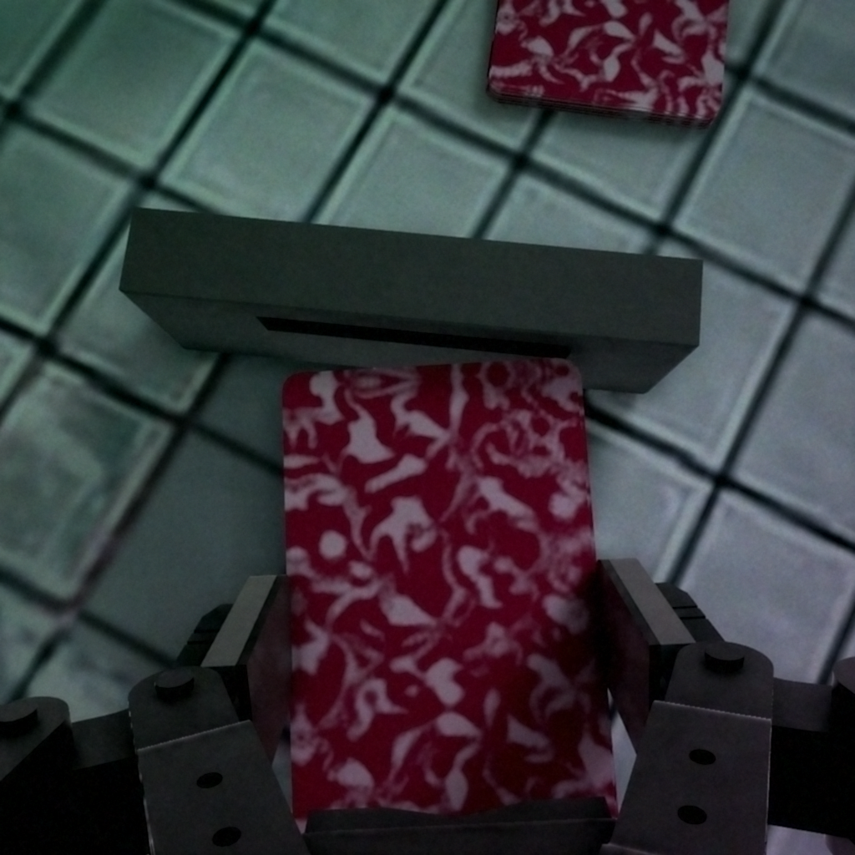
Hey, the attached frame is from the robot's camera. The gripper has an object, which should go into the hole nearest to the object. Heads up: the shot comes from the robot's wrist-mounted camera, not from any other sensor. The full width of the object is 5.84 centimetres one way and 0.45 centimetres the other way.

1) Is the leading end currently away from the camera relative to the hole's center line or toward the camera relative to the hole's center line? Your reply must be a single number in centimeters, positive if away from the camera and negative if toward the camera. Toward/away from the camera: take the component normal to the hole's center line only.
-0.19
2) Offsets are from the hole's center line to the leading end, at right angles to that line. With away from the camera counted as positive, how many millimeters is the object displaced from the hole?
-1.9 mm
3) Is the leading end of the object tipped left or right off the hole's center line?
Left
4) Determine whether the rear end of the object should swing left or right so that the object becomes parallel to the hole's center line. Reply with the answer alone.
Left
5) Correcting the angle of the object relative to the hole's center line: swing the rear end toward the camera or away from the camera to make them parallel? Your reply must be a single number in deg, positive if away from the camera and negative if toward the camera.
0
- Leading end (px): (431, 367)
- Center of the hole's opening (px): (414, 338)
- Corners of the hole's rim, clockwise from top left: (254, 316), (574, 346), (567, 359), (264, 329)
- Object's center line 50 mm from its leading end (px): (444, 626)
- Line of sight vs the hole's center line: 73 degrees
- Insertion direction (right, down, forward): [0.10, -0.98, 0.18]
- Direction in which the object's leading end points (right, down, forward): [-0.05, -0.98, 0.18]
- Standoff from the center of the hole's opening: 0.61 cm
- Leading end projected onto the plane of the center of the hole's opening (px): (434, 337)
